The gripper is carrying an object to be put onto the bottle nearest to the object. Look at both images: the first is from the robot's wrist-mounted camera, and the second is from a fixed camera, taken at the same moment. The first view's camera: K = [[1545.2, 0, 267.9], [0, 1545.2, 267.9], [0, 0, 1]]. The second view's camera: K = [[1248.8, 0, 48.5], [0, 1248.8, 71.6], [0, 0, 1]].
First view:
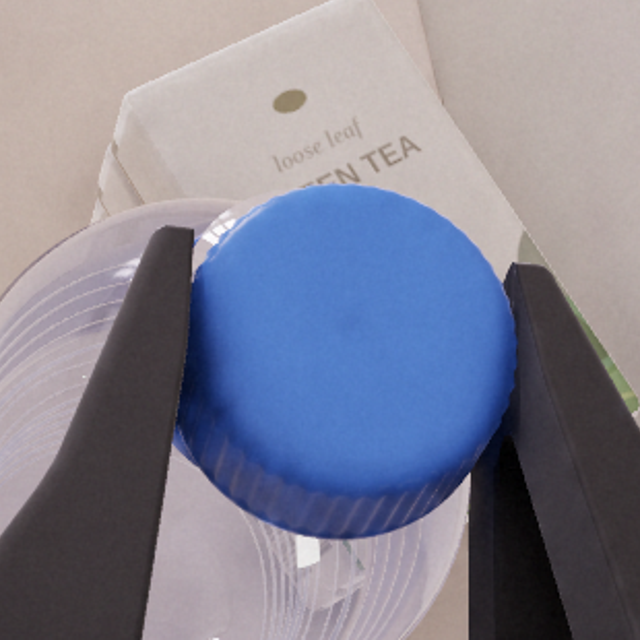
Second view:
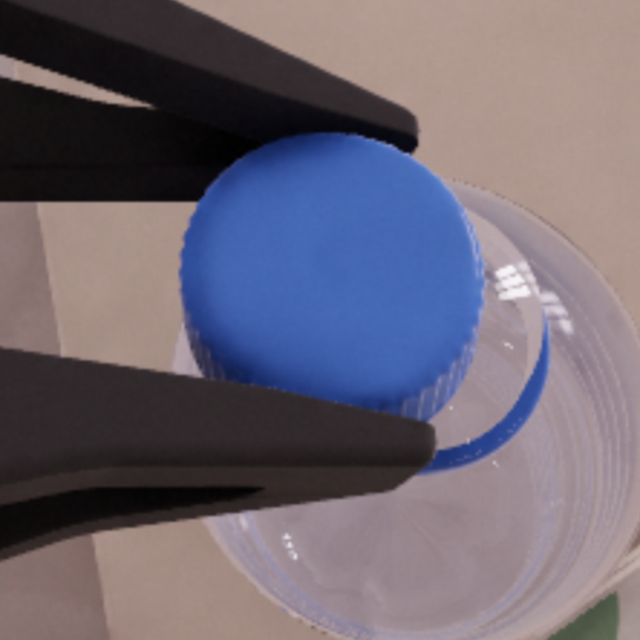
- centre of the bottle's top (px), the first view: (311, 309)
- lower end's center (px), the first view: (331, 381)
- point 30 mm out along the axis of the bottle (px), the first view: (398, 183)
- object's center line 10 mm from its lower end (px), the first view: (349, 341)
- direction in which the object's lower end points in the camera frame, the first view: [-0.12, 0.41, 0.91]
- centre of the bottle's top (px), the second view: (414, 311)
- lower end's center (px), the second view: (327, 306)
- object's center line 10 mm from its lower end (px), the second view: (328, 272)
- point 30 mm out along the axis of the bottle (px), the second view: (426, 228)
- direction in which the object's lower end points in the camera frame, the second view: [0.18, 0.49, 0.86]
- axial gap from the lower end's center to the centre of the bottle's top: 5.8 mm
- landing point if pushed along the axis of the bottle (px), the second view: (328, 319)
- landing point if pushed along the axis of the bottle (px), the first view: (316, 399)
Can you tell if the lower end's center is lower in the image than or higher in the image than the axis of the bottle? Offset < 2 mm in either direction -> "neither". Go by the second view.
neither
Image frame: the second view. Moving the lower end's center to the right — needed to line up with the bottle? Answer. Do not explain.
yes
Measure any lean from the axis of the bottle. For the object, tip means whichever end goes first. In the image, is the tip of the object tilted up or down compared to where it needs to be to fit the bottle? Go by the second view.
down
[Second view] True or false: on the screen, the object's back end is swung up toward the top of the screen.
True
